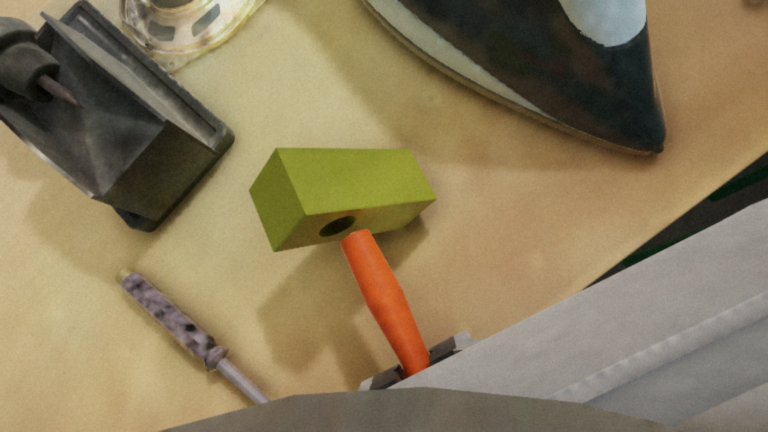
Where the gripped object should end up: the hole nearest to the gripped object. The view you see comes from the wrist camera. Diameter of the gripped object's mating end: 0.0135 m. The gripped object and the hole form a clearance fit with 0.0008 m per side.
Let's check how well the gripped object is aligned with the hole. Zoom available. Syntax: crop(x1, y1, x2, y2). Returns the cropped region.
crop(270, 160, 480, 370)
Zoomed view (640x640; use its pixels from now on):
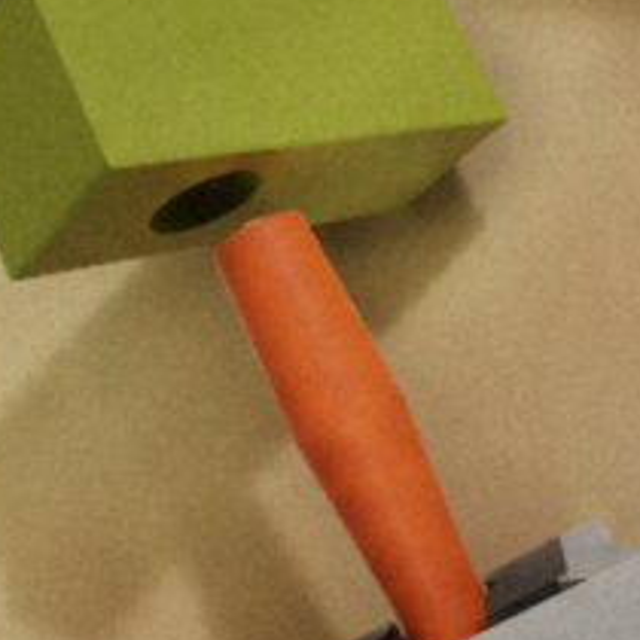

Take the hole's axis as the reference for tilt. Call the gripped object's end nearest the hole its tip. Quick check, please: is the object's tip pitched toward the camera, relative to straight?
Yes

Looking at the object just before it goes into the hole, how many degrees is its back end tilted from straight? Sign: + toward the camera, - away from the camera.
-3°

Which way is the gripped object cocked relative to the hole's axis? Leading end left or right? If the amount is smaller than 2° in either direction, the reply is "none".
none

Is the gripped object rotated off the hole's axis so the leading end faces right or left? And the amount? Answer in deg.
left, 1°
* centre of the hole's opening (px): (206, 202)
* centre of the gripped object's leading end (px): (250, 220)
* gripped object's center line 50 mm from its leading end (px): (443, 607)
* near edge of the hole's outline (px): (196, 183)
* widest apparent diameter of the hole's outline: 124 px
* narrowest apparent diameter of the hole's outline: 41 px
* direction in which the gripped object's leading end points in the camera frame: [-0.45, -0.86, 0.25]
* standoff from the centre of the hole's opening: 4.6 mm
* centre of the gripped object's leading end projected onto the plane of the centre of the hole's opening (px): (235, 188)
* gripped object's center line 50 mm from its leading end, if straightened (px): (437, 612)
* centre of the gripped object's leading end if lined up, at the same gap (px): (221, 234)
